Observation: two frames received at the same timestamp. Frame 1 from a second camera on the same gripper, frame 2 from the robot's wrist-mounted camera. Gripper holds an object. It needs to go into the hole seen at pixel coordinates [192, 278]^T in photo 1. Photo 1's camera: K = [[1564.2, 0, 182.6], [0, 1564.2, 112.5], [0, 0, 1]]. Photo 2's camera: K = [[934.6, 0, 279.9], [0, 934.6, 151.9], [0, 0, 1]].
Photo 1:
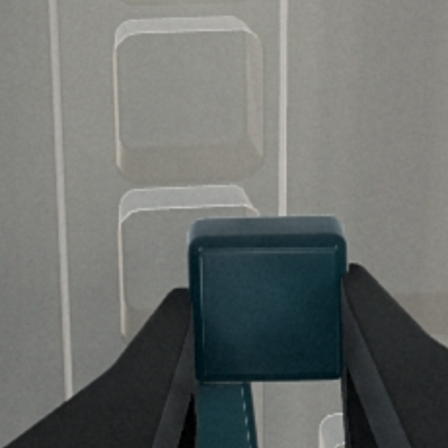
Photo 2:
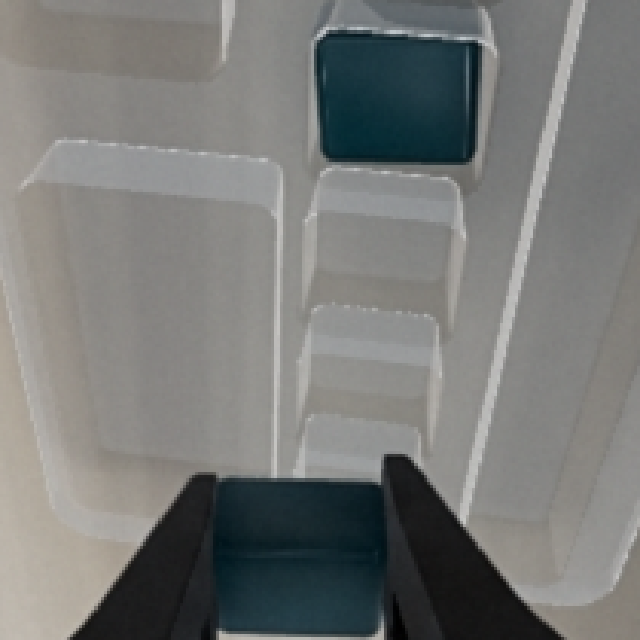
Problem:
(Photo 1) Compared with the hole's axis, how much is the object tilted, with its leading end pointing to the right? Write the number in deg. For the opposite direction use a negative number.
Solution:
6
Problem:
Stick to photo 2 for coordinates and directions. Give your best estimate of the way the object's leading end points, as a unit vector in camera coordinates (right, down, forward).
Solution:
[0.03, -0.60, 0.80]
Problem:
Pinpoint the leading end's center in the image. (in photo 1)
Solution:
[266, 283]
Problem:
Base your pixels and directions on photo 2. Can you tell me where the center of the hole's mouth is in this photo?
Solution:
[379, 283]
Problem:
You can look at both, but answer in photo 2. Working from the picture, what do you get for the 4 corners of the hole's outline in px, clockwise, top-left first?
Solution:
[302, 210], [471, 228], [449, 349], [297, 331]
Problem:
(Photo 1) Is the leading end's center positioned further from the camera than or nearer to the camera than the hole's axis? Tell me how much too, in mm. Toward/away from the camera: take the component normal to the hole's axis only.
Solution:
9.9 mm nearer
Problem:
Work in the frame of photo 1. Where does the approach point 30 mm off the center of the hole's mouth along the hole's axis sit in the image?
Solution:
[214, 368]
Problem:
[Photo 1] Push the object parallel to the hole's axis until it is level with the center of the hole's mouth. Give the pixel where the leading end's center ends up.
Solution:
[237, 202]
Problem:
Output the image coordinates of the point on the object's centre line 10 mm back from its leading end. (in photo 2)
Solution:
[298, 600]
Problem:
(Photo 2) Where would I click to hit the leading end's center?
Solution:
[299, 519]
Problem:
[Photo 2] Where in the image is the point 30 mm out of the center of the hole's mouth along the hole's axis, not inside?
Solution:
[363, 465]
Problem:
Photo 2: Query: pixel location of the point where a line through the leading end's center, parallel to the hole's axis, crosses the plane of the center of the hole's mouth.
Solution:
[325, 337]
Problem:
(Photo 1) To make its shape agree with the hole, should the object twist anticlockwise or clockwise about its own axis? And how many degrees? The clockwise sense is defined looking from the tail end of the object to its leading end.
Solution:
1 deg clockwise
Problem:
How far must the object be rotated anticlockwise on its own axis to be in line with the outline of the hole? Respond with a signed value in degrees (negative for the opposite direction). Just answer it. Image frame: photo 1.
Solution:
-1
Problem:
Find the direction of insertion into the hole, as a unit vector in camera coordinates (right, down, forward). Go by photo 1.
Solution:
[-0.10, -0.31, 0.95]
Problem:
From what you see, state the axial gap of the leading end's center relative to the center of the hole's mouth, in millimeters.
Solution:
30.2
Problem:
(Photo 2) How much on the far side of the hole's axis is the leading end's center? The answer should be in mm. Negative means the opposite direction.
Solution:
12.3
